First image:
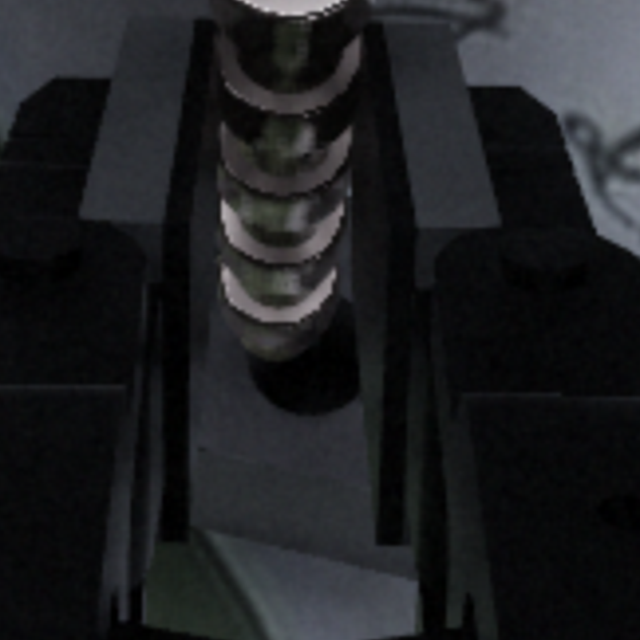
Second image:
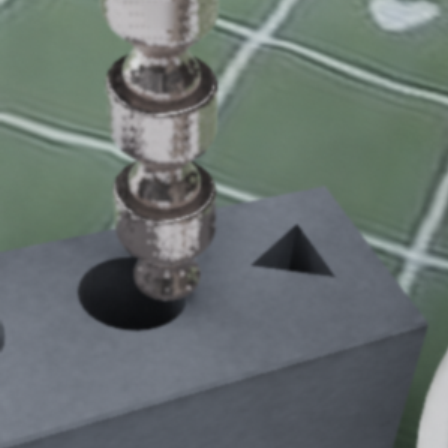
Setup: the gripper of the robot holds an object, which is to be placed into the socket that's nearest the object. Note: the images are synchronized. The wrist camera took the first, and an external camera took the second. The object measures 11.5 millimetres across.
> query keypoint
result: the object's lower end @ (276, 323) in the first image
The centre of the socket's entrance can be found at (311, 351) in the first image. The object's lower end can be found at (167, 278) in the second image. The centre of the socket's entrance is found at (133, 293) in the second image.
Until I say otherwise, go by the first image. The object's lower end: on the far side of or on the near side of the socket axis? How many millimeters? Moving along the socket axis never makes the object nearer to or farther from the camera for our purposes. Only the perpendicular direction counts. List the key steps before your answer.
The first image: lower end at (276, 323), socket at (311, 351)
The second image: lower end at (167, 278), socket at (133, 293)
Let g be the gap along the axis, d the offset away from the first image's camera, and s the offset to the right in the first image
s ≈ -2.7 mm
In the first image it looks 3.4 mm out along the axis: 0.32 g + 0.95 d + 0.02 s = 3.4
In the second image it looks 2.0 mm out along the axis: 0.71 g - 0.43 d - 0.56 s = 2.0
Solving: g = 2.4 mm, d = 2.8 mm
=> far side, 2.8 mm

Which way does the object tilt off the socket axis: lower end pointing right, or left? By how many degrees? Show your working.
Lower end at (276, 323)
50 mm back along its center line: (285, 120)
If it were straight, that would be at (223, 118)
The difference has a component of 60.0 px right
At about 12.72 px/mm, that's 60.0 / 12.72 = 4.7 mm
Its back end leans asin(4.7 / 50) = 5° that way, so its lower end points left
=> left, 5°

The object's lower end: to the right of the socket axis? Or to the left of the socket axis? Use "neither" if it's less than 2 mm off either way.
left

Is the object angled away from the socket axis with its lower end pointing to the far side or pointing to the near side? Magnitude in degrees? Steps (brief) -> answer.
If it were straight, the object would be seen about 19° from end-on
It's seen about 18° from end-on
Its back end leans 19 - 18 = 1° to the near side, so its lower end points to the far side
=> far side, 1°

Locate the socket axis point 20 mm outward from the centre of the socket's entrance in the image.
(296, 283)

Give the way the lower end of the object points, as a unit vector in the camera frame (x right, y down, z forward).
[-0.02, 0.49, 0.87]

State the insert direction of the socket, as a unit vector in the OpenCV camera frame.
[0.07, 0.49, 0.87]

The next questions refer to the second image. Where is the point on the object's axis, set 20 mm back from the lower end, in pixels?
(164, 160)

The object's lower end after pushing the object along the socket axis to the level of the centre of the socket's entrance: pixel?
(166, 293)

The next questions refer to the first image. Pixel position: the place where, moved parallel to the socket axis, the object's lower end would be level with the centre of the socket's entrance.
(278, 331)

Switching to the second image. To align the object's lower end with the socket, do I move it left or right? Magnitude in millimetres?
left, 3.9 mm

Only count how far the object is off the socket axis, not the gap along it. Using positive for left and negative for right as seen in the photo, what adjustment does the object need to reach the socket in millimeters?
+3.9 mm

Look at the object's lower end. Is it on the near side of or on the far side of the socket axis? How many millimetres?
far side, 0.5 mm
